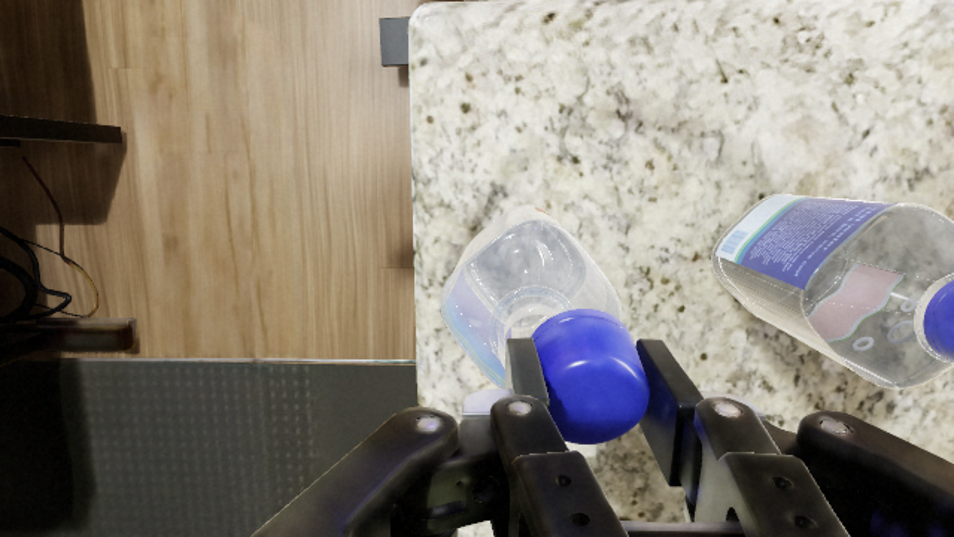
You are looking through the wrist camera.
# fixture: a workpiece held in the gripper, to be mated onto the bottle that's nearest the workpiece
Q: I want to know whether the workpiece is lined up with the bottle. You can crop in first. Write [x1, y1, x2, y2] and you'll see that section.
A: [460, 210, 740, 490]
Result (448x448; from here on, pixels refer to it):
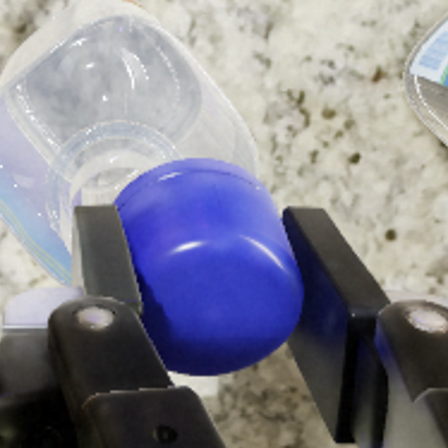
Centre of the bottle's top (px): (122, 220)
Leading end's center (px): (190, 229)
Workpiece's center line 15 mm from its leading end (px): (204, 286)
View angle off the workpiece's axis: 38°
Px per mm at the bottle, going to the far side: 4.9
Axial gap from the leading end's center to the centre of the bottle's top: 22.0 mm
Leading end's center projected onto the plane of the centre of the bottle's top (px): (177, 197)

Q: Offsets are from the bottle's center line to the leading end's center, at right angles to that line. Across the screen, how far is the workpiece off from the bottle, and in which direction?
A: 11.7 mm to the right

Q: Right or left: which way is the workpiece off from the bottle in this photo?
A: It's off to the right.

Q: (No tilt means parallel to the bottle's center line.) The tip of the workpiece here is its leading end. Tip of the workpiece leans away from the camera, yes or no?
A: No

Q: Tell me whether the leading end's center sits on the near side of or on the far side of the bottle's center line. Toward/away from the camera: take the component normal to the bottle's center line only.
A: Near side

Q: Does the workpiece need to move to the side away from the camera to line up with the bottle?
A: Yes
